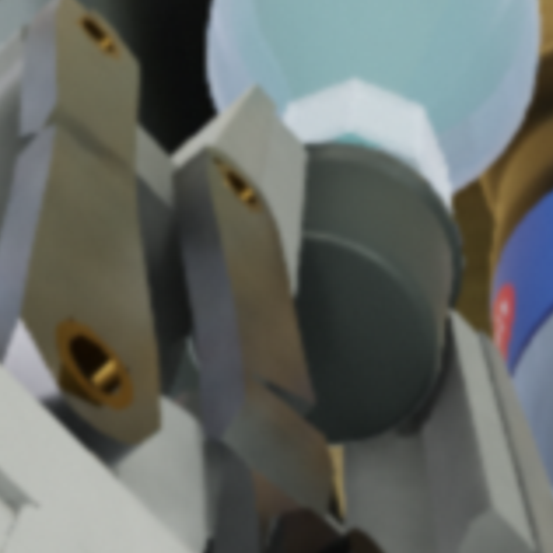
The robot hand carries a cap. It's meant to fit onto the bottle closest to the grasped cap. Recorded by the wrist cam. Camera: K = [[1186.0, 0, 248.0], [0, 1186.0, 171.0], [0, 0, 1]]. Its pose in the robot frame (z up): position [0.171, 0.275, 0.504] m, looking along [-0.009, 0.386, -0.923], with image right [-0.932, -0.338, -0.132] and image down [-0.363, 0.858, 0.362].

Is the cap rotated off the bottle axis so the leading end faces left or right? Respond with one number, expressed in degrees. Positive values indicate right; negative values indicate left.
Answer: +4.9
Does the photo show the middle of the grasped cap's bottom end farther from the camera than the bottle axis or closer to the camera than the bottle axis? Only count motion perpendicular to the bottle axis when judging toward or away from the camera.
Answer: Farther
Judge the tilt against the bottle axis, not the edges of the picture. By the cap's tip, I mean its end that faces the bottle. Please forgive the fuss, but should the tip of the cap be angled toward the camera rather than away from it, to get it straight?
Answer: No
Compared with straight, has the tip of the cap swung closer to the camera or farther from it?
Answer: closer
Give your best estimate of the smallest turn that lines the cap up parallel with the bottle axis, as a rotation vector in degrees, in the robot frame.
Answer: [4, -4, 0]
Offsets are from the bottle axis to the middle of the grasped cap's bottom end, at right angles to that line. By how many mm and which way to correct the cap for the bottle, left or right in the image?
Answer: 1 mm right
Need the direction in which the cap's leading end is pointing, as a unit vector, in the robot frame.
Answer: [-0.07, -0.07, -1.00]
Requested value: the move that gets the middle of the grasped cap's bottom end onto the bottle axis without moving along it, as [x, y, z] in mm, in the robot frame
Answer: [0.3, -5.0, 0.0]
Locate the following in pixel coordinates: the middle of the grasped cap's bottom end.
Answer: (338, 256)
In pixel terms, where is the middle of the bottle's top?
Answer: (349, 220)
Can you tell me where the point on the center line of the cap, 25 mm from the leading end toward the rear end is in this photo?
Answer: (309, 342)
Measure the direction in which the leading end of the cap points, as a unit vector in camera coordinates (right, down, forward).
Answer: [0.22, -0.40, 0.89]
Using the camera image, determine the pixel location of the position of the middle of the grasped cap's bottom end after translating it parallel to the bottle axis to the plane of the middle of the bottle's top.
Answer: (339, 248)
